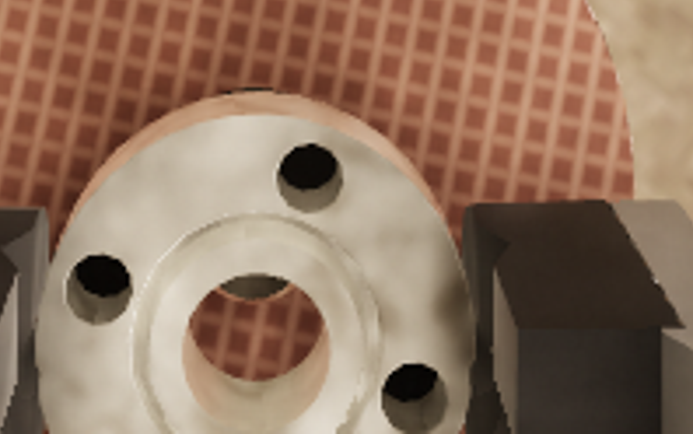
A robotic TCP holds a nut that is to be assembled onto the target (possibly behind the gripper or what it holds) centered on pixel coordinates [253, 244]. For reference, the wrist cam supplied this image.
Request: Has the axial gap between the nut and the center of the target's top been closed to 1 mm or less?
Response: Yes

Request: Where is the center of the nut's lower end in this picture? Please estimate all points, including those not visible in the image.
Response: (256, 307)

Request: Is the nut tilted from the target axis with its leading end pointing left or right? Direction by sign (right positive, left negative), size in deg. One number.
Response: 0

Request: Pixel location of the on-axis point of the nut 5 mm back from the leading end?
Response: (256, 344)

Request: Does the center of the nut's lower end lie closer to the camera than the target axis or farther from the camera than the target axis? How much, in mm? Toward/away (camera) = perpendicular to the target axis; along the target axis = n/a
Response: Farther, 4.0 mm

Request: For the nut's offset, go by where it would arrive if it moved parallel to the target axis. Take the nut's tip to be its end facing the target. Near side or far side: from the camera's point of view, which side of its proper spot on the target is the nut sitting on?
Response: Far side
